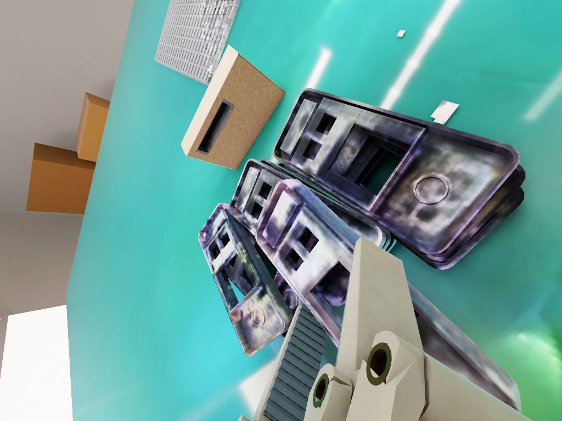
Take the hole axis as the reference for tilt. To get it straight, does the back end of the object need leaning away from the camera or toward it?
Toward the camera

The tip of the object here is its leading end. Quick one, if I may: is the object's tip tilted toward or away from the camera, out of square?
Toward

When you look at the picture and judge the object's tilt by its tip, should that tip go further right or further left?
The tip should go further right.

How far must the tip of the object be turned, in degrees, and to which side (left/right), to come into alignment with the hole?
7 degrees, right

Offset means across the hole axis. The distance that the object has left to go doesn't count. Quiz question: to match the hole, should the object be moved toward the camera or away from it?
Away from it

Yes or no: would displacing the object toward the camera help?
No

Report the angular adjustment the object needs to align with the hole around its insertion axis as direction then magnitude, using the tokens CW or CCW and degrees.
CW 16
